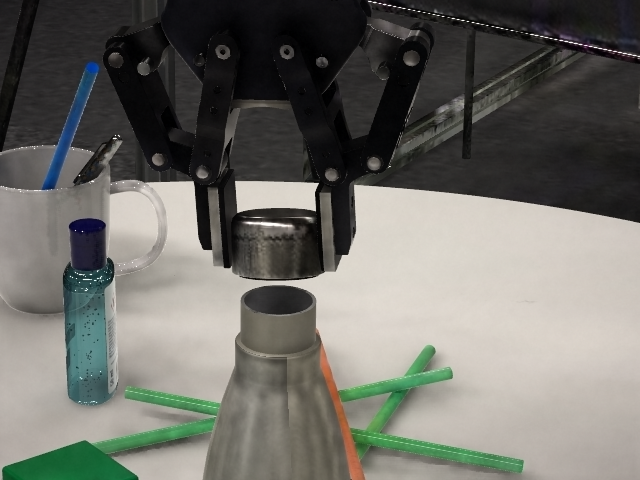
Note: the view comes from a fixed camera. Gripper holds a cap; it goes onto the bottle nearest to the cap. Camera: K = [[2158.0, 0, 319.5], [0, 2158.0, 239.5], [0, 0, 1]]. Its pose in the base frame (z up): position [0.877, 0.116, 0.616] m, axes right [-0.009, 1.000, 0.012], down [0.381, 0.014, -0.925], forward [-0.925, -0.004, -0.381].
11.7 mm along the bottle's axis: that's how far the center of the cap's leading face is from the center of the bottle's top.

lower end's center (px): [278, 274]
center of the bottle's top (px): [278, 300]
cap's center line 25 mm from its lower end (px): [278, 215]
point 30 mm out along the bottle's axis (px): [278, 234]
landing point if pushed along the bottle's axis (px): [278, 300]
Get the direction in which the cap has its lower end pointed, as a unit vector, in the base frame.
[0.26, 0.02, -0.97]
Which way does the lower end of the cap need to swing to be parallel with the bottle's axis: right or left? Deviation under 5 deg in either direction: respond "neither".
neither
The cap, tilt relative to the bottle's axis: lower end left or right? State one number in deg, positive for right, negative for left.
1
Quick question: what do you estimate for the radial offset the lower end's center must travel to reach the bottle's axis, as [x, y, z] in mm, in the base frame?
[0.0, -0.1, 0.0]
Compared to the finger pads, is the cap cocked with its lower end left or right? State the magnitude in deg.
0 deg
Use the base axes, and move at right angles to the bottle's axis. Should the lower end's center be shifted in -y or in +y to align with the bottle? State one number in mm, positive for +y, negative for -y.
-0.1
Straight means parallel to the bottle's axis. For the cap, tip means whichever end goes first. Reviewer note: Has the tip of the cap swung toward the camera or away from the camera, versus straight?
The tip has swung 15° toward the camera.
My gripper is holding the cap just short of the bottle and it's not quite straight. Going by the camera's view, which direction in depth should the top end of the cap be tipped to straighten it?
Toward the camera
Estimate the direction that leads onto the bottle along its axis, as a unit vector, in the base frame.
[0.00, 0.00, -1.00]
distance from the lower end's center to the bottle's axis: 0.1 mm
